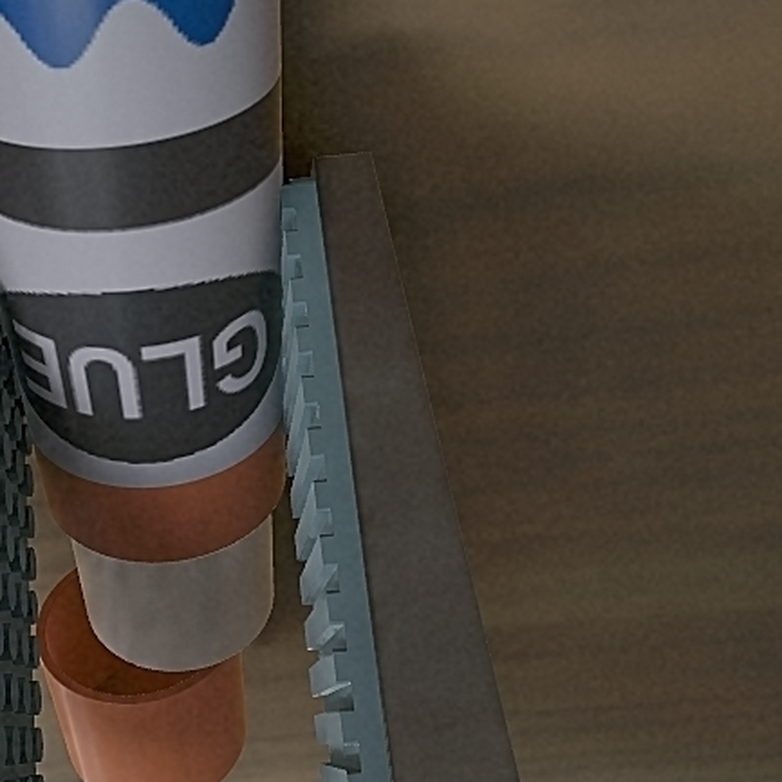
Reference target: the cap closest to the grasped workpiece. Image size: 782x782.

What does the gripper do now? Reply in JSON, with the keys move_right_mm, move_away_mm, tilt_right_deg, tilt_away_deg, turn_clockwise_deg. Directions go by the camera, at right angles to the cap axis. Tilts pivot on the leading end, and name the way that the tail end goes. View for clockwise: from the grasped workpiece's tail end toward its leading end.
{"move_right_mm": -5.8, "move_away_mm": 2.5, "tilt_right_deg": -1, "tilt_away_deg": 2, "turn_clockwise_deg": 0}
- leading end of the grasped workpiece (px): [179, 594]
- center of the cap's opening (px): [136, 618]
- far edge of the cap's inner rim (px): [127, 554]
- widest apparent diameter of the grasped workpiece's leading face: 187 px
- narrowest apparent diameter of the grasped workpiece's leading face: 143 px
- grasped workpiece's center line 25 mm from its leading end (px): [160, 439]
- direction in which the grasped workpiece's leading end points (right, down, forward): [0.09, 0.74, 0.66]
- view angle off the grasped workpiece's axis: 40.7°
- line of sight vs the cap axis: 41.4°
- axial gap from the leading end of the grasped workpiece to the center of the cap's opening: 6 mm
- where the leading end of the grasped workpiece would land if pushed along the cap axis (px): [184, 625]
